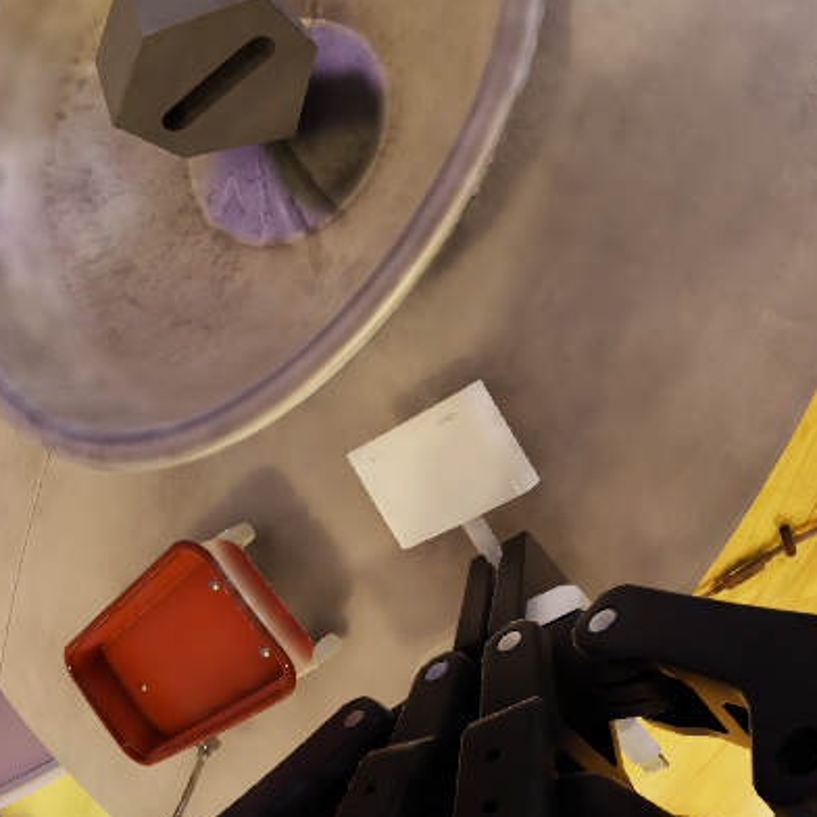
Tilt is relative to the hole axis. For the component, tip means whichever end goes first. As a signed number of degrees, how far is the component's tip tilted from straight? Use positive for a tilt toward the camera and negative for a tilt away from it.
+5°
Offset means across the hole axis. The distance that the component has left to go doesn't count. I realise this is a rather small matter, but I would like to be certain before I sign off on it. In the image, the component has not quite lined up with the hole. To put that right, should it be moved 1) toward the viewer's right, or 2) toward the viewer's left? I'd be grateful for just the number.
2
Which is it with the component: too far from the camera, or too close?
Too far from the camera, 15.1 mm.
